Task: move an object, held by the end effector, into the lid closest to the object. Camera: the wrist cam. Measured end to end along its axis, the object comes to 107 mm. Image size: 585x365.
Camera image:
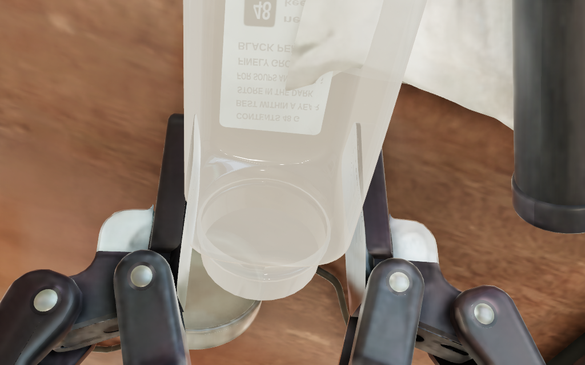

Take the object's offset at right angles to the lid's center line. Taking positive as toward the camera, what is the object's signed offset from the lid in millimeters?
+3.7 mm

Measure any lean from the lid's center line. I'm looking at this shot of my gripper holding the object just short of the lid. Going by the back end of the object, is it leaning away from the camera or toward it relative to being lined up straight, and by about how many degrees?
Toward the camera, 4°

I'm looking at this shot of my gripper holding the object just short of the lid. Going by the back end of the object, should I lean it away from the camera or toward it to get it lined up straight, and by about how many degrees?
Away from the camera, 4°

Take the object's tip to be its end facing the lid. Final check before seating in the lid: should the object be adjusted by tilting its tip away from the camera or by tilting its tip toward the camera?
It should be adjusted by tilting its tip 4° toward the camera.

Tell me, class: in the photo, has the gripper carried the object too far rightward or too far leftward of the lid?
It has carried it too far rightward.

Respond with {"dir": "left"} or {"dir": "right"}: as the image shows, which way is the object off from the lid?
{"dir": "right"}
